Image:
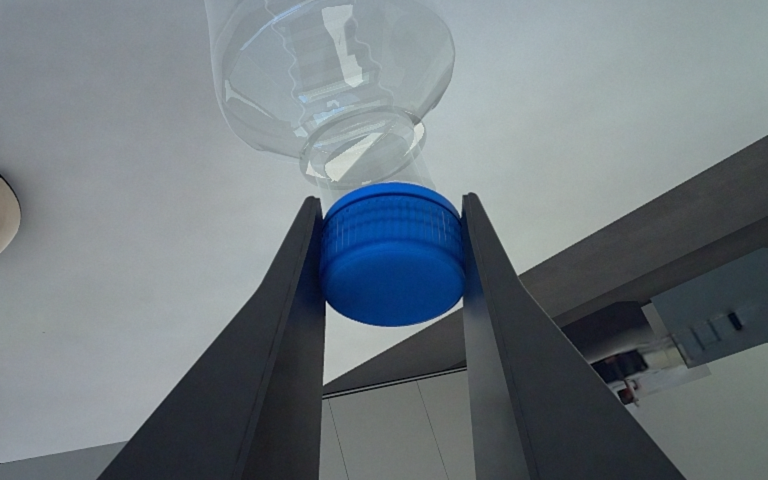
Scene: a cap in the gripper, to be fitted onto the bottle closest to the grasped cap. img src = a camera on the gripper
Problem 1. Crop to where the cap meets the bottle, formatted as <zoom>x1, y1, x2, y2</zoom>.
<zoom>280, 110, 510, 340</zoom>
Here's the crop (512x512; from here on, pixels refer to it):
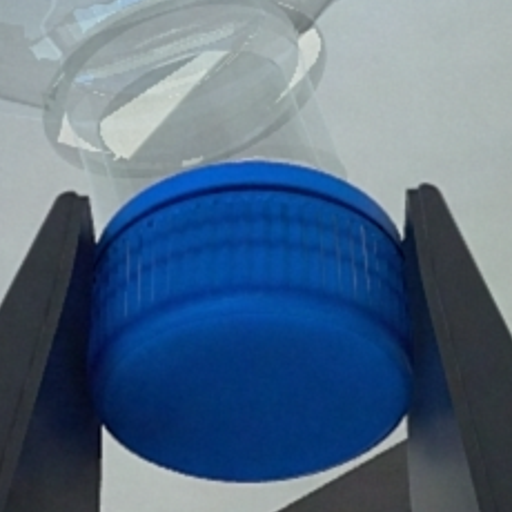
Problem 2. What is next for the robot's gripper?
Tilt the cap's back end 13° right and 18° to the far side, pivoting on its leading end. Shift the cap 2 mm to the far side. Then guide it straight on.
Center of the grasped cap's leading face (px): [248, 271]
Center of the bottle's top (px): [229, 219]
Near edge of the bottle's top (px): [209, 160]
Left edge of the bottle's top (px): [110, 260]
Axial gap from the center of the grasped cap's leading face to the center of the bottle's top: 7 mm
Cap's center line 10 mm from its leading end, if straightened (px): [278, 359]
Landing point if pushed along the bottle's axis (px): [228, 211]
